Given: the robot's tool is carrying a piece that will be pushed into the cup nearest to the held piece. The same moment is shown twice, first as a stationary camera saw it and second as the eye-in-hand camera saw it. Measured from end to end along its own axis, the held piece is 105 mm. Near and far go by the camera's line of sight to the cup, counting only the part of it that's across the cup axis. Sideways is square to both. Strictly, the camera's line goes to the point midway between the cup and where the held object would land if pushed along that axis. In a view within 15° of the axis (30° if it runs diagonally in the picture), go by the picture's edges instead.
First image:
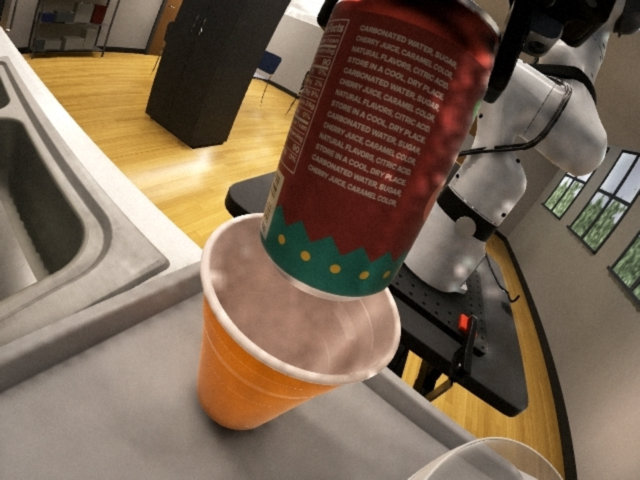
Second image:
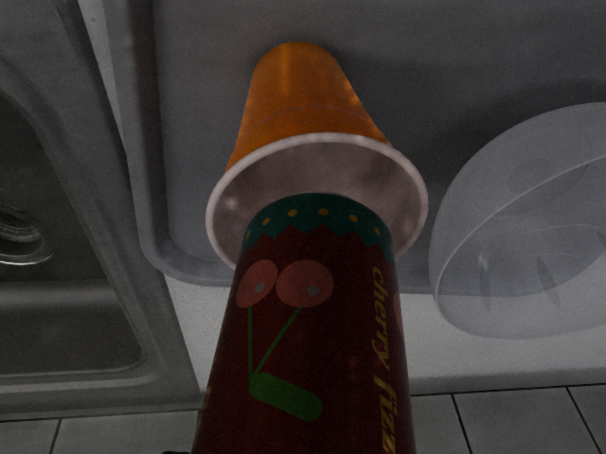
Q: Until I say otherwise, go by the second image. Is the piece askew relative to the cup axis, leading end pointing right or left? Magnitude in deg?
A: 8.8 degrees right

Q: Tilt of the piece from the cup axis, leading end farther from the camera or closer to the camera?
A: Farther

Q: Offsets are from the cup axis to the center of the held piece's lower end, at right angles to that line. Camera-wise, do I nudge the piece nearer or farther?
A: farther
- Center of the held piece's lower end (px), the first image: (322, 263)
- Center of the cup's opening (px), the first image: (311, 281)
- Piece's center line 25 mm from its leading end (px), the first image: (344, 210)
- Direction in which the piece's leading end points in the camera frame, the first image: [-0.33, 0.83, 0.46]
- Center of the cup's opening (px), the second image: (318, 228)
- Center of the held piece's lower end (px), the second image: (318, 234)
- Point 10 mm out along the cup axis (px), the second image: (320, 246)
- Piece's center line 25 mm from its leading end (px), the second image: (315, 285)
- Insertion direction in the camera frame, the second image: [-0.08, -0.73, 0.68]
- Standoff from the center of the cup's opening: 7.3 mm
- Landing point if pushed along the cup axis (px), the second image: (316, 220)
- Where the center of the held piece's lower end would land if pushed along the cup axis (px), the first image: (314, 275)
